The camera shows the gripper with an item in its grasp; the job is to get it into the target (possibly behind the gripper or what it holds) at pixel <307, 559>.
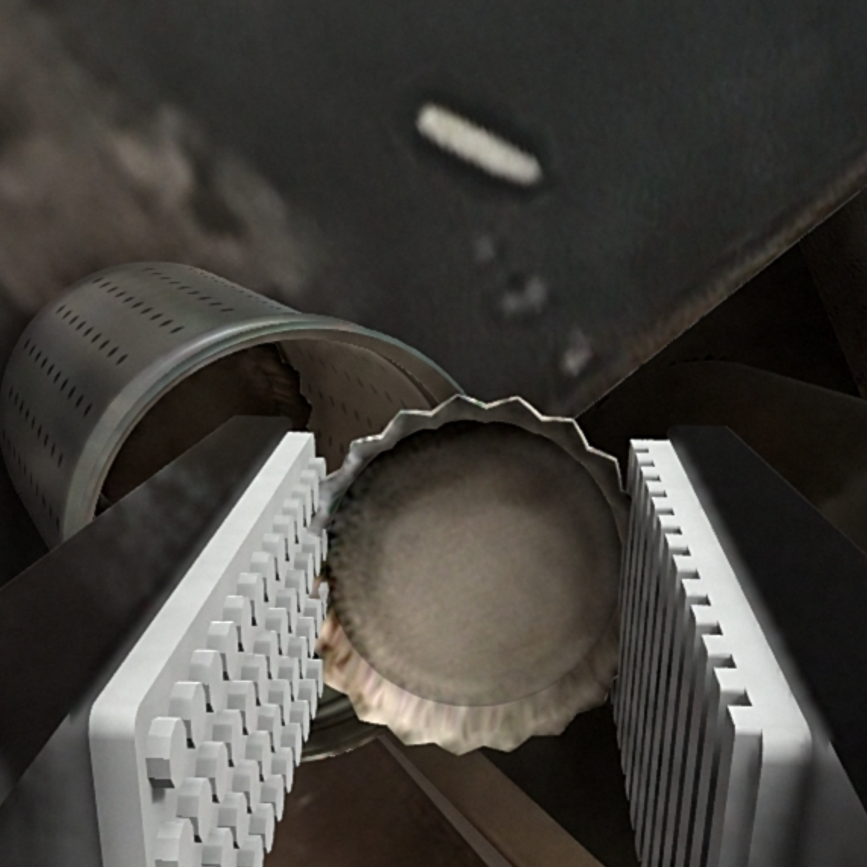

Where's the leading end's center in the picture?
[472, 564]
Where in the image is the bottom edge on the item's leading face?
[469, 706]
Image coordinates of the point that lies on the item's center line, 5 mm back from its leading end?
[471, 583]
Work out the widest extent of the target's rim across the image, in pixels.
445 px
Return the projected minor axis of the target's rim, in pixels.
403 px
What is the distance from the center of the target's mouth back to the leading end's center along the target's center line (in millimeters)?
5.4 mm
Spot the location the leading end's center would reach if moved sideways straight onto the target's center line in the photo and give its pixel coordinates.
[330, 580]
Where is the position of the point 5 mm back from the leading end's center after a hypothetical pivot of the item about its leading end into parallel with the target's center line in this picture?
[500, 584]
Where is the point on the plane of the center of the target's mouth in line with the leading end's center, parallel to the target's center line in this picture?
[445, 545]
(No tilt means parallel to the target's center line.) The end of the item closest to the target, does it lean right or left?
It leans right.
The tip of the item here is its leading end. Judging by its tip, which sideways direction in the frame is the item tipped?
Right
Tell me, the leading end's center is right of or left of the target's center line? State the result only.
Right
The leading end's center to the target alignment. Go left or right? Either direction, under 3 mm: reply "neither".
Left
